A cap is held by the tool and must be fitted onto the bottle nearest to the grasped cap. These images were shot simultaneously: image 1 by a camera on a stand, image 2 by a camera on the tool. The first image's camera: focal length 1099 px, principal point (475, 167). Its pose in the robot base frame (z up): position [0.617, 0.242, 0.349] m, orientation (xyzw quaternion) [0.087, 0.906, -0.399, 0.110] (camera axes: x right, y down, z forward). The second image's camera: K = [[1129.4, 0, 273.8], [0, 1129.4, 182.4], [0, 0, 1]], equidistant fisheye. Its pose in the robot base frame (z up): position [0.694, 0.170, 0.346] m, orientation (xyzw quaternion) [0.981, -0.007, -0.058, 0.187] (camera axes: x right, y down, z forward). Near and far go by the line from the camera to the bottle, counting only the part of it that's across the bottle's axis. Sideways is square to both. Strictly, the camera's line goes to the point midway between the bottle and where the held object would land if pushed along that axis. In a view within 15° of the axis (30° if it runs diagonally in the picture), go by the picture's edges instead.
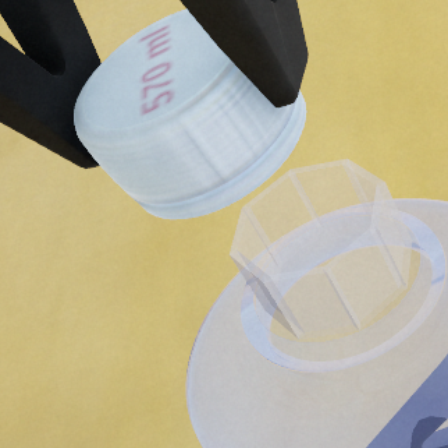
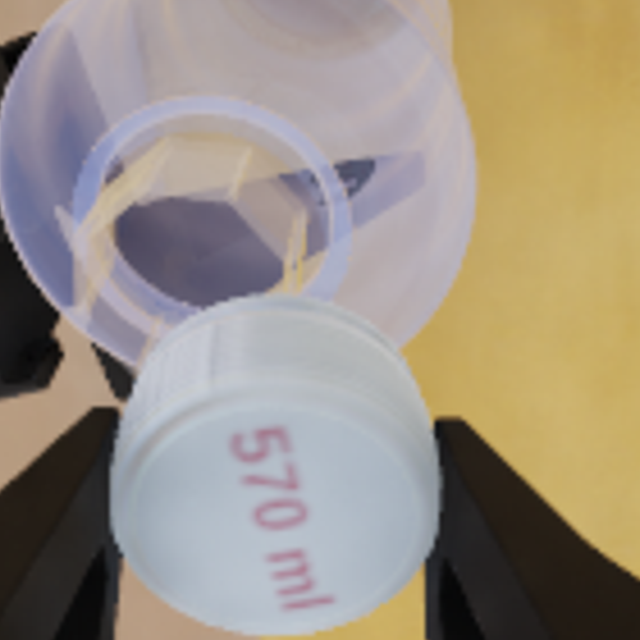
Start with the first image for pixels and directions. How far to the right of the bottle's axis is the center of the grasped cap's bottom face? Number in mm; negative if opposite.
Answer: -6.5
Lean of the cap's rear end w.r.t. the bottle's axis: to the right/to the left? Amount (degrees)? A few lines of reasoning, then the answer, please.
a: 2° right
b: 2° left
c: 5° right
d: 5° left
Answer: Leading end at (221, 148)
10 mm back along its center line: (189, 105)
If it were straight, that would be at (195, 103)
The difference has a component of 5.9 px to the left
At about 6.34 px/mm, that's 5.9 / 6.34 = 0.9 mm
Its rear end leans asin(0.9 / 10) = 5° that way, so its leading end points to the right
So: d
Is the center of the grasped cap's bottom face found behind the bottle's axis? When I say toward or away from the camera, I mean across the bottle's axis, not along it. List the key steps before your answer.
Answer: The first image: leading end at (221, 148), bottle at (307, 217)
The second image: leading end at (276, 419), bottle at (182, 290)
Let g be the gap along the axis, d the offset away from the first image's camera, and s the offset to the right in the first image
s ≈ -6.5 mm
In the first image it looks 16.9 mm out along the axis: 0.77 g + 0.64 d + 0.01 s = 16.9
In the second image it looks 14.9 mm across the axis (right is positive): 0.73 d - 0.69 s = 14.9
Solving: g = 10.2 mm, d = 14.3 mm
So: yes
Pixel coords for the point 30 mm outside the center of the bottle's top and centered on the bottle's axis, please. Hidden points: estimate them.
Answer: (231, 78)
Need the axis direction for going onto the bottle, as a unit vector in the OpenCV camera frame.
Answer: [0.27, 0.70, 0.66]
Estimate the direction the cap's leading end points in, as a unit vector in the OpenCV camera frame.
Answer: [0.37, 0.68, 0.64]
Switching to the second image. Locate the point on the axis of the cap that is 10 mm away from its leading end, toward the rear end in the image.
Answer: (275, 473)
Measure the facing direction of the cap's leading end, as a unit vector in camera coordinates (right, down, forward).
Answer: [0.01, -0.37, 0.93]
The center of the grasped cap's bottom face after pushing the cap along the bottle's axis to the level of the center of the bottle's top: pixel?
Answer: (285, 372)
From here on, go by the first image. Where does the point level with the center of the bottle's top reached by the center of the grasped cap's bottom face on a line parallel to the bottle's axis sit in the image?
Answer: (246, 190)
